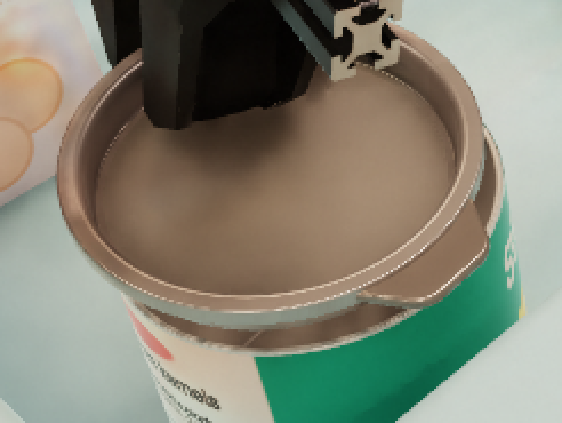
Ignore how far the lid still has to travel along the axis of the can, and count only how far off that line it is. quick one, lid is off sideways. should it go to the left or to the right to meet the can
to the right
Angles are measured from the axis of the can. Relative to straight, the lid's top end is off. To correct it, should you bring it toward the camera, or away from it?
away
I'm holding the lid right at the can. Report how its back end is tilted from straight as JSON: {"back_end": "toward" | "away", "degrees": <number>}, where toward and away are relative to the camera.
{"back_end": "toward", "degrees": 4}
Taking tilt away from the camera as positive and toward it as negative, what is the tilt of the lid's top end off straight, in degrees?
-4°
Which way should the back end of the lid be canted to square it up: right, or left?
It should be canted left.
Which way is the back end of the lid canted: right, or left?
It's canted right.
